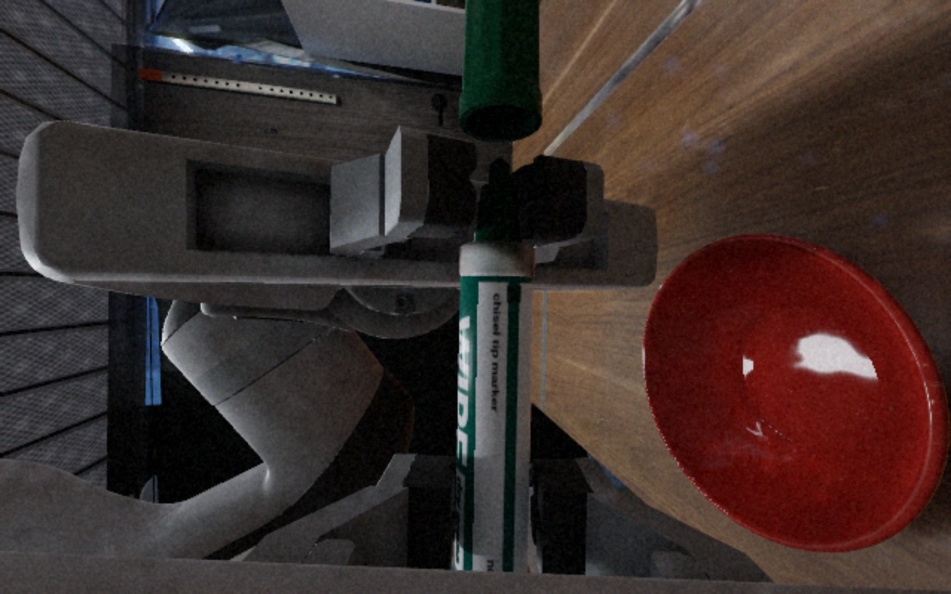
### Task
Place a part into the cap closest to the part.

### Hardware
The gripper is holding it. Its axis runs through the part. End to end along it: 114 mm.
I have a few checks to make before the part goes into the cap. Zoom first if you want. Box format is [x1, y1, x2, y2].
[370, 80, 630, 340]
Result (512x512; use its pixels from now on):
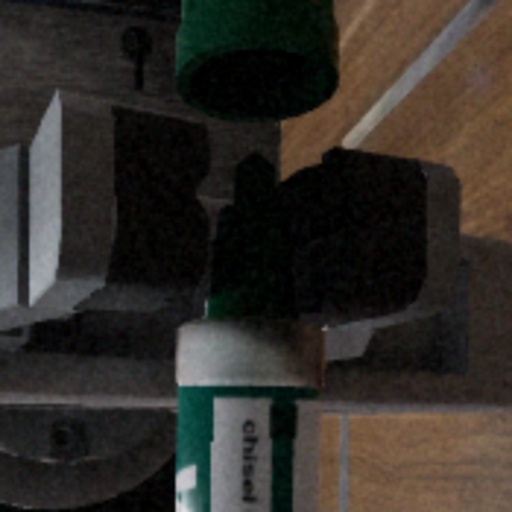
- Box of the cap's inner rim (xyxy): [188, 48, 325, 117]
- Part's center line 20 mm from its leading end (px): [251, 326]
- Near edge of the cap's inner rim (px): [257, 48]
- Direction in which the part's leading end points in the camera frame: [0.02, -1.00, -0.02]
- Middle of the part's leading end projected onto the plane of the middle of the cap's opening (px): [255, 100]
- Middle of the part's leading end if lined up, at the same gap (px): [256, 137]

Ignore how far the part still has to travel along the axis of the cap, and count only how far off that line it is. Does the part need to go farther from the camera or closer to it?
Closer to the camera, by 3.3 mm.

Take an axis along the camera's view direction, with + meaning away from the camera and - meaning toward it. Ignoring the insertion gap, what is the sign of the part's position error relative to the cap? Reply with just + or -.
+
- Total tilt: 2°
